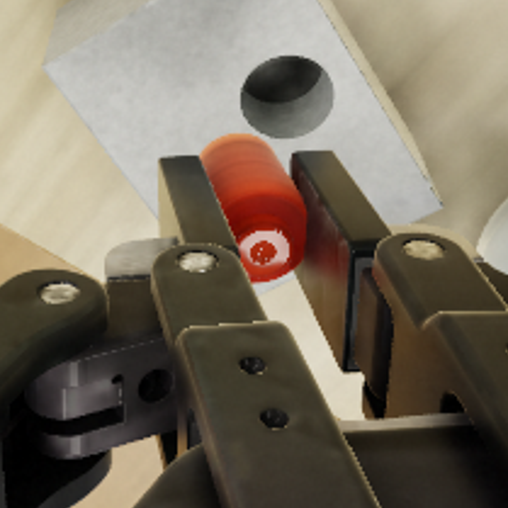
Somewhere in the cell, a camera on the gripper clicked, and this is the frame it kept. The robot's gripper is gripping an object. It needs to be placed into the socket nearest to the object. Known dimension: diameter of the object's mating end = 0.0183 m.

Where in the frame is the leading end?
[235, 168]
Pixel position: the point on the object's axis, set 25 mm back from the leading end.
[259, 242]
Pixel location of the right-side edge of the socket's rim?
[334, 89]
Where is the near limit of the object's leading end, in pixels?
[228, 132]
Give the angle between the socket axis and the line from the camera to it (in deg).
27 degrees
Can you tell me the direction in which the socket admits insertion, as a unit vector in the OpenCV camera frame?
[0.07, -0.49, 0.87]
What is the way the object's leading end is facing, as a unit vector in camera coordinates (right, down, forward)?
[-0.03, -0.47, 0.88]
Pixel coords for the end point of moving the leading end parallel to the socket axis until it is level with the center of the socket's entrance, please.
[229, 111]
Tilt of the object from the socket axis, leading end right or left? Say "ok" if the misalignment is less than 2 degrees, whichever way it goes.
Left
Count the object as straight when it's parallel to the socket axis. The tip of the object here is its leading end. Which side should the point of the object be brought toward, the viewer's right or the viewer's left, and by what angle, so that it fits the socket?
The viewer's right, 6°
